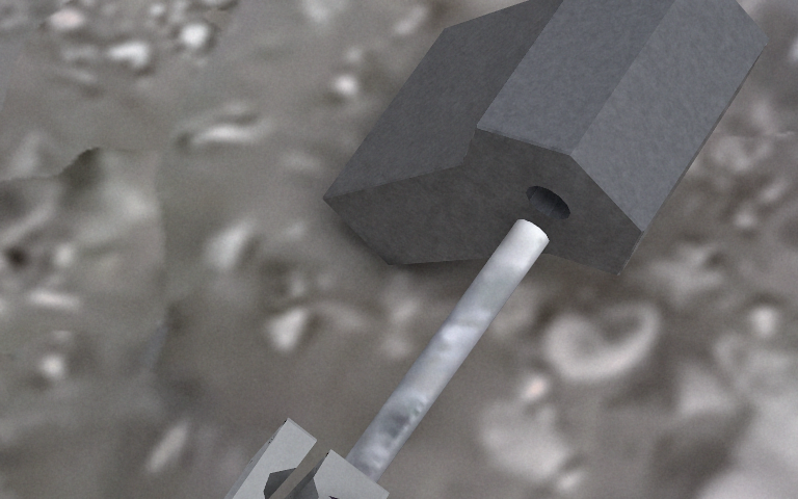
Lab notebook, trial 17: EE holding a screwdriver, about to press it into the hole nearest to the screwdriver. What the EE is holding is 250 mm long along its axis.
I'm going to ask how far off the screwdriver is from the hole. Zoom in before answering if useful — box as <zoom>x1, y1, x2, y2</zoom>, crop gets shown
<zoom>410, 140, 610, 340</zoom>
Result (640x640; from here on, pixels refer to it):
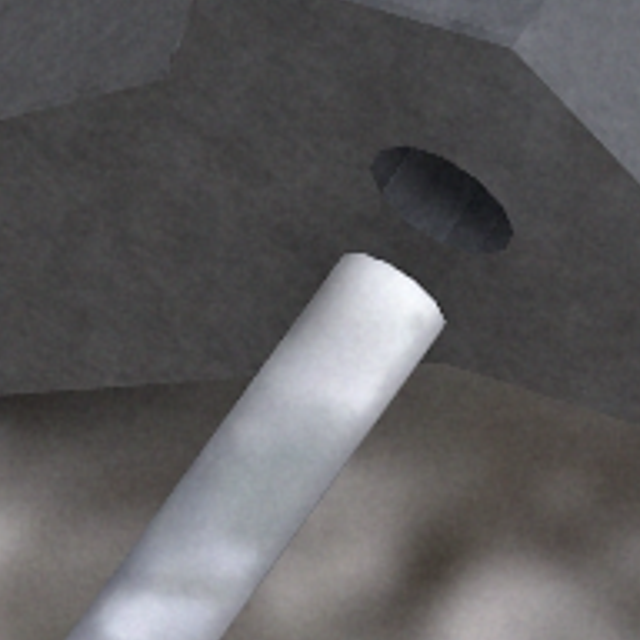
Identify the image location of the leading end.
(392, 292)
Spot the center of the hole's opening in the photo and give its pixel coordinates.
(441, 200)
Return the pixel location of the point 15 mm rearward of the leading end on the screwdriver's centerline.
(267, 464)
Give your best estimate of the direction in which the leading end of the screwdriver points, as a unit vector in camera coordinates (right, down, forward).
[0.57, -0.76, 0.31]
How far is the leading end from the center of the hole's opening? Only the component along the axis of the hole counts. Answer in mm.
8.5 mm
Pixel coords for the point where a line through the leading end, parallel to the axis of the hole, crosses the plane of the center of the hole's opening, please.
(456, 198)
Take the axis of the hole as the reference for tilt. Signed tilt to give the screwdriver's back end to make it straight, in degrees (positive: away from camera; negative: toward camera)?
-6°
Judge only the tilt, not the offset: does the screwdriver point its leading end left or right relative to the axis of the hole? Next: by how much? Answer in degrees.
2° right
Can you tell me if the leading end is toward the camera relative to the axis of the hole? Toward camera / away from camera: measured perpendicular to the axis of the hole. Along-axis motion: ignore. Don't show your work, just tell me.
Yes
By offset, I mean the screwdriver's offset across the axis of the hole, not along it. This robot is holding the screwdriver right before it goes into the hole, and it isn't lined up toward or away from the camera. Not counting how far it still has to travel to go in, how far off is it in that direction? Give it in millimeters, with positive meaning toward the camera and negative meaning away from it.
+1.6 mm
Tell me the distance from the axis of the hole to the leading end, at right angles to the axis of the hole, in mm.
1.7
